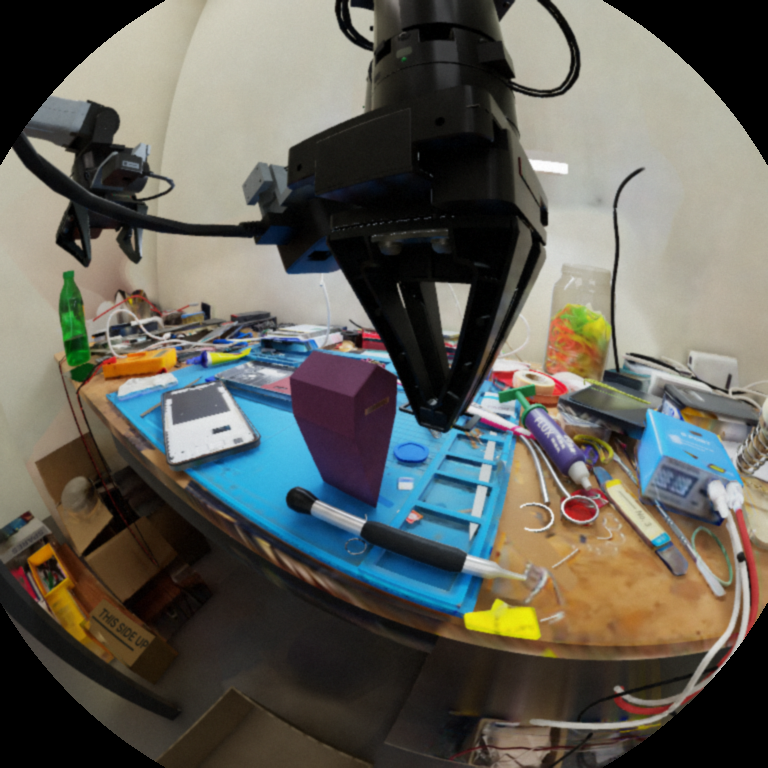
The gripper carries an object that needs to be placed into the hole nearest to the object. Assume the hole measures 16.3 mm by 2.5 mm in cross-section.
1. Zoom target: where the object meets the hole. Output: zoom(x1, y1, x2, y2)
zoom(340, 310, 520, 490)
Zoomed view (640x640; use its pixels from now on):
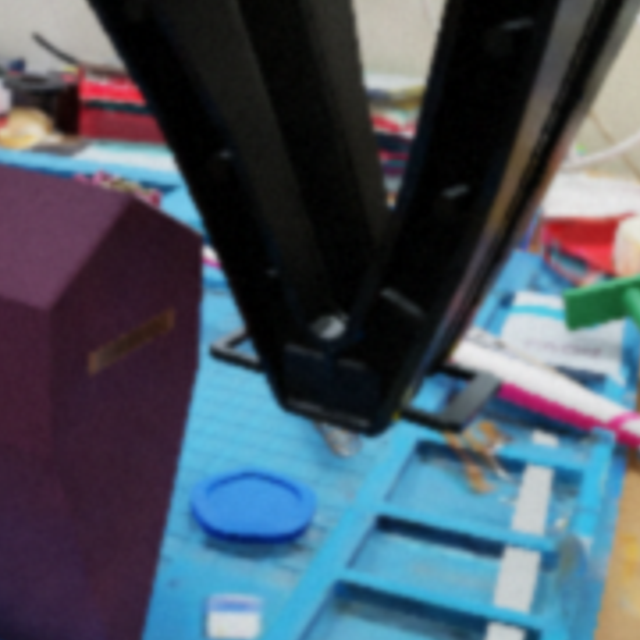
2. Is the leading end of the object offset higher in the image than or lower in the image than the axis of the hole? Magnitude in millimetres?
higher, 4.5 mm
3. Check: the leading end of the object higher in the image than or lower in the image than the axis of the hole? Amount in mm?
higher, 4.5 mm
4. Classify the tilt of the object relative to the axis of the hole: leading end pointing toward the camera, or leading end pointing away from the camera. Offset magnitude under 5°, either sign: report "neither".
neither
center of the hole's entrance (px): (133, 340)
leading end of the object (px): (236, 333)
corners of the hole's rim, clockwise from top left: (95, 352), (168, 312), (167, 328), (95, 370)
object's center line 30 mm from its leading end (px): (459, 399)
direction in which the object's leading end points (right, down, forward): [-0.82, -0.22, 0.53]
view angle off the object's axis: 63°
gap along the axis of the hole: 14.0 mm
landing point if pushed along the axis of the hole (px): (144, 307)
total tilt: 1°
